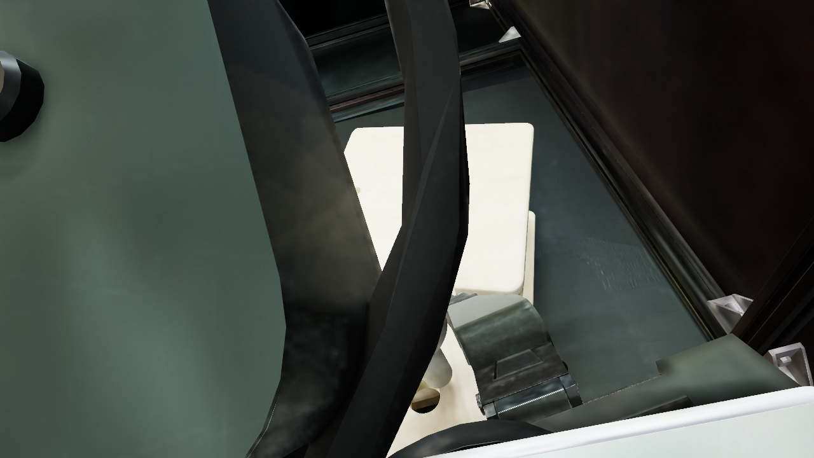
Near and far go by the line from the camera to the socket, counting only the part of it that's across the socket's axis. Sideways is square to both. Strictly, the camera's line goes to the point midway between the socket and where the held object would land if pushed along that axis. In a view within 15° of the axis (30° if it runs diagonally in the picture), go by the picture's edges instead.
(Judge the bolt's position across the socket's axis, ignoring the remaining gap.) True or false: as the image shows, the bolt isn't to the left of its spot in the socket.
True
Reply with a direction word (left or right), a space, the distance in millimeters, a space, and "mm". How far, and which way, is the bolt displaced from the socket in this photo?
right 11 mm
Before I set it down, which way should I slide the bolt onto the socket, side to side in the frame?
Left
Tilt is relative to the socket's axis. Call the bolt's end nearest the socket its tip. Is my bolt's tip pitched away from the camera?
No.
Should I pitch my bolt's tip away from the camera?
Yes.
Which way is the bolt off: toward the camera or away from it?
Away from the camera, 2 mm.
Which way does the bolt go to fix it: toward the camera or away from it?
Toward the camera, 2 mm.
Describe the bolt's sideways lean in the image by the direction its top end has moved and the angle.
Left, 6°
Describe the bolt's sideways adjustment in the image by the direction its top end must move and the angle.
Right, 6°
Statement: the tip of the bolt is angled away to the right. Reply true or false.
true
